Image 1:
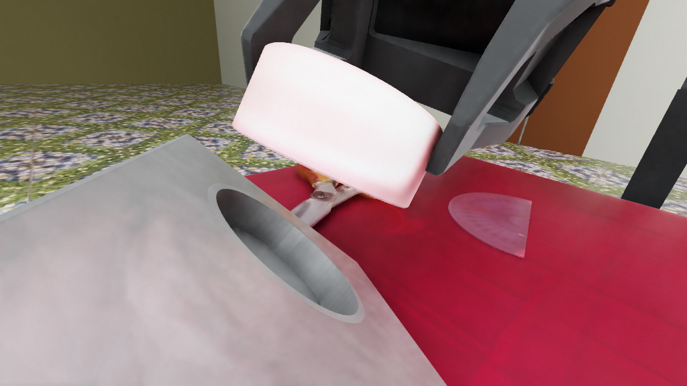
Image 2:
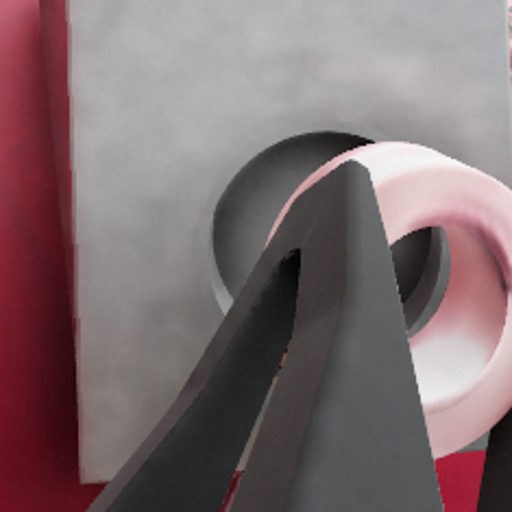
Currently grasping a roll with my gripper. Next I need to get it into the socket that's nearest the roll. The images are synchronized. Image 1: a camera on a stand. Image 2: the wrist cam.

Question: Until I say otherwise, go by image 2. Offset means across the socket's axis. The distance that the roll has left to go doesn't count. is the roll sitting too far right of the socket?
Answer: yes
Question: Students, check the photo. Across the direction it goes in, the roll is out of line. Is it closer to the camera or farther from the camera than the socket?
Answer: Closer
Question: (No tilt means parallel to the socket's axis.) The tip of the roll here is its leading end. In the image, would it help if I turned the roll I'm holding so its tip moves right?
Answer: Yes
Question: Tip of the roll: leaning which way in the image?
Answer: Left
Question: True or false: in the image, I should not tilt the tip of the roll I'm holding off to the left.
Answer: True
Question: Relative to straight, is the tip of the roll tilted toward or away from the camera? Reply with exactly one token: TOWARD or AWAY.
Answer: TOWARD
